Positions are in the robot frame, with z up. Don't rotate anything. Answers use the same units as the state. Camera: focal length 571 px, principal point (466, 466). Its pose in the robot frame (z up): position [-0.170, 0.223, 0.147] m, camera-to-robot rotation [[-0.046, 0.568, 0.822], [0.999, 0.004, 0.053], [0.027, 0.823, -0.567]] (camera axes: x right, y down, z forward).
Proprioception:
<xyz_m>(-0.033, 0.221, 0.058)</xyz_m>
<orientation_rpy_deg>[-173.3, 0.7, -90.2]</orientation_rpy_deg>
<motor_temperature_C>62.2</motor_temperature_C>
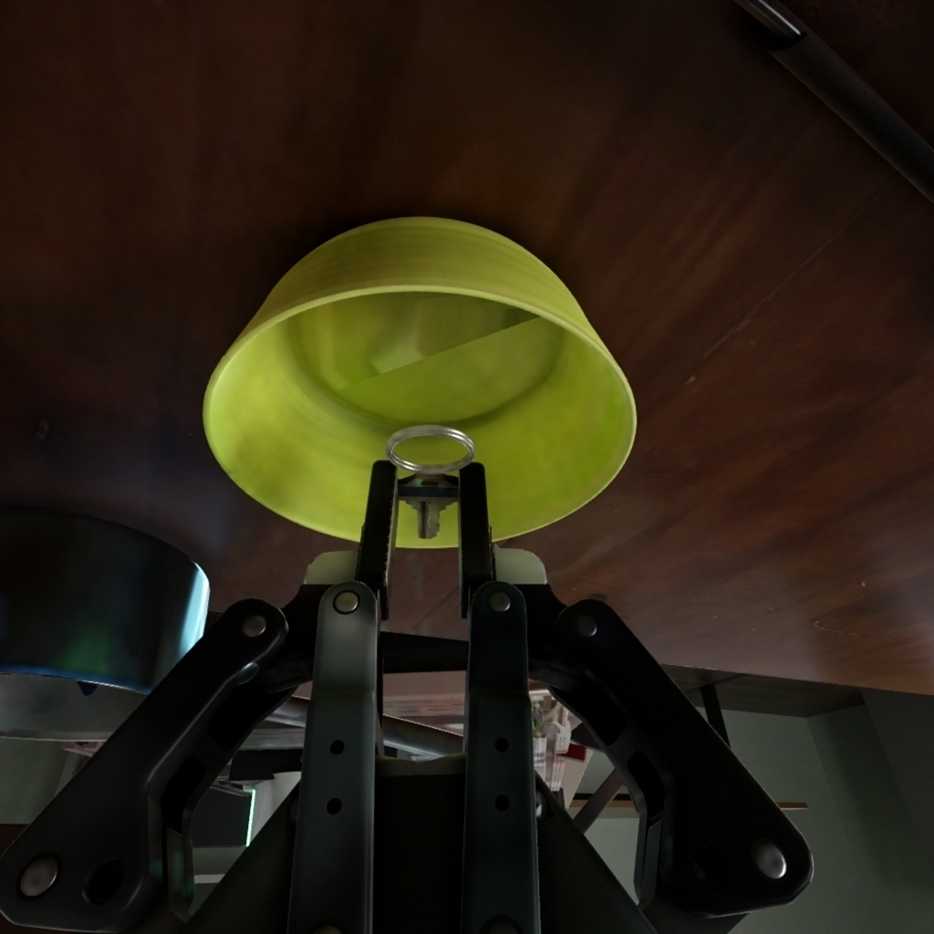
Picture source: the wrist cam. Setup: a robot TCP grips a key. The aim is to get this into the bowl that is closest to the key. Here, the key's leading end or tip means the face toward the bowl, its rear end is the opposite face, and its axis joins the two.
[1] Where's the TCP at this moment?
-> (-0.033, 0.221, 0.058)
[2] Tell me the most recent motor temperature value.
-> 62.2 C
